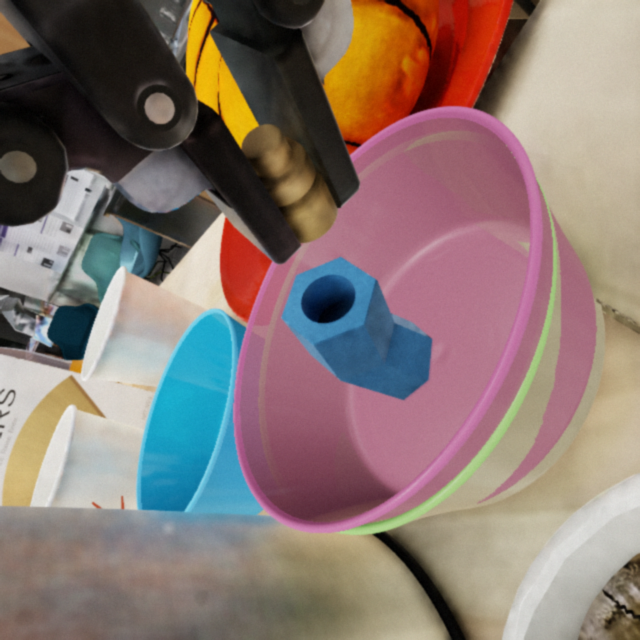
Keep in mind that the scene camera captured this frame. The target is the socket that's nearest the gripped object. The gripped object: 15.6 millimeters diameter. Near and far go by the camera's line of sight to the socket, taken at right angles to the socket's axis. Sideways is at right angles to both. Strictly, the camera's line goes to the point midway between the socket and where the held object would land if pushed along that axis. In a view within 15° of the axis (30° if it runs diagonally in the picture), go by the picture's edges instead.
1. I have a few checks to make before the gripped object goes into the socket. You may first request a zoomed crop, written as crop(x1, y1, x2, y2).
crop(160, 80, 470, 390)
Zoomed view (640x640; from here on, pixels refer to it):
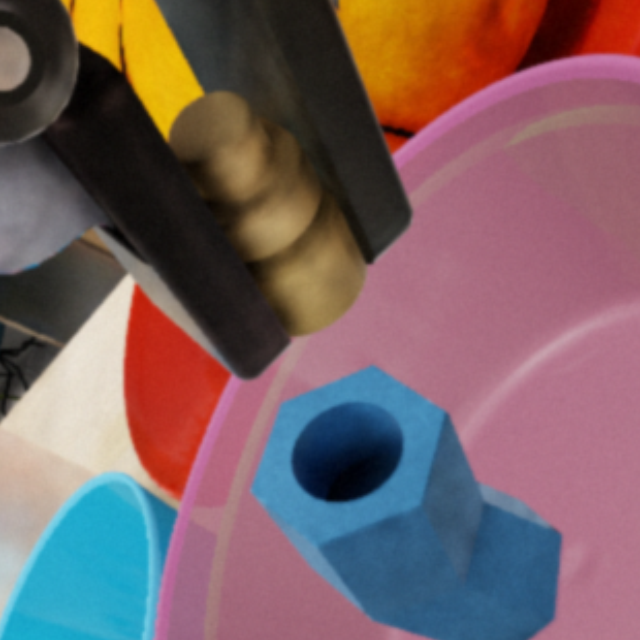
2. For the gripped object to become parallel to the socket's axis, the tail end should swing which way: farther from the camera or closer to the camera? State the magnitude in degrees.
5° farther
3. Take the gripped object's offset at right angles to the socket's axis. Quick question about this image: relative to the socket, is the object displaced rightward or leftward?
It's displaced rightward.
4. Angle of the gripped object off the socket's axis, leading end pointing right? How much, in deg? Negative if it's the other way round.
2
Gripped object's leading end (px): (303, 281)
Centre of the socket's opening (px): (346, 450)
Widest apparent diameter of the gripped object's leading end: 137 px
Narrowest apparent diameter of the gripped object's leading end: 104 px
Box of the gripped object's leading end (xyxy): [240, 224, 369, 339]
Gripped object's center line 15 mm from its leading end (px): (249, 191)
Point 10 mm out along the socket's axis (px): (322, 410)
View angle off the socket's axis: 38°
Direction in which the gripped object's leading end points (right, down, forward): [0.33, 0.40, 0.86]
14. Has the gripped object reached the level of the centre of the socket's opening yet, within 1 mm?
No
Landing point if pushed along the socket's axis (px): (384, 436)
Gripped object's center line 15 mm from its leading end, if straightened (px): (250, 180)
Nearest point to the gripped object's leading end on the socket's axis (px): (256, 300)
